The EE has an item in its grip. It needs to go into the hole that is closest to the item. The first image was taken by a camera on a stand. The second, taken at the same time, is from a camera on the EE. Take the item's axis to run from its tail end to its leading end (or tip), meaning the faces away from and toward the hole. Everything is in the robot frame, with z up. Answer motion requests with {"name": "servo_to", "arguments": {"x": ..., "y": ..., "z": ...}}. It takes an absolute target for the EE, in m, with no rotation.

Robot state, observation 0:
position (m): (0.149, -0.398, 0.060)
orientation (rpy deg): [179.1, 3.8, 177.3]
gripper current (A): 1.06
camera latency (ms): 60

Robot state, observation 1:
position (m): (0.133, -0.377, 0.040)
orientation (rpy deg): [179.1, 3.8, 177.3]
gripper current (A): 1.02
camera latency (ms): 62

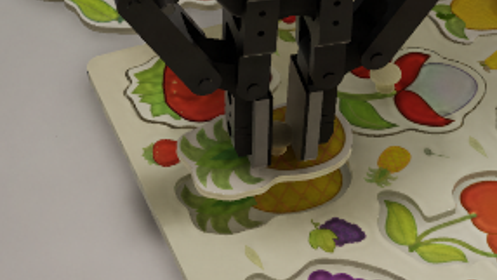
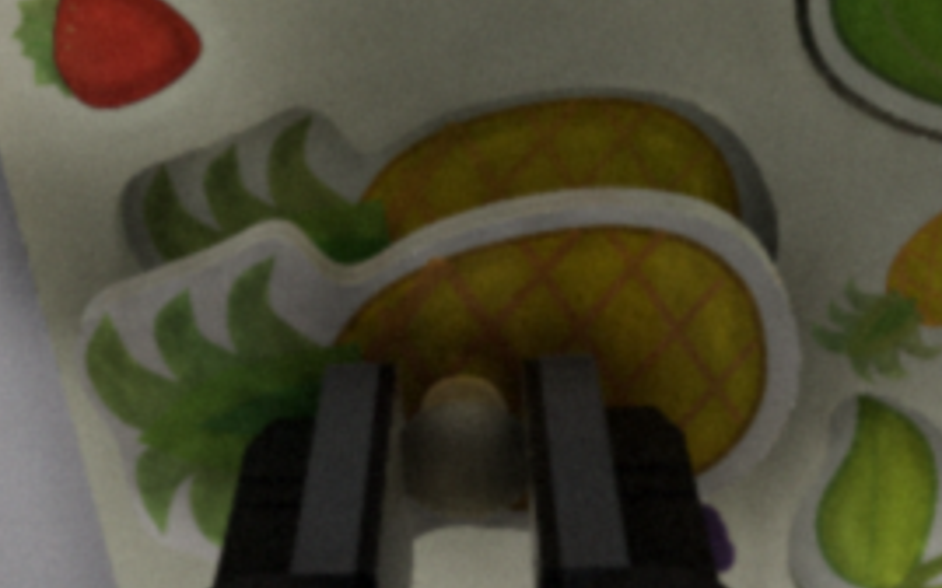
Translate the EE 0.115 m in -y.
{"name": "servo_to", "arguments": {"x": 0.133, "y": -0.492, "z": 0.040}}

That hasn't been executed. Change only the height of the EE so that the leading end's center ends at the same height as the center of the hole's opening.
{"name": "servo_to", "arguments": {"x": 0.133, "y": -0.377, "z": 0.020}}

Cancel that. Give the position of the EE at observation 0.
(0.149, -0.398, 0.060)
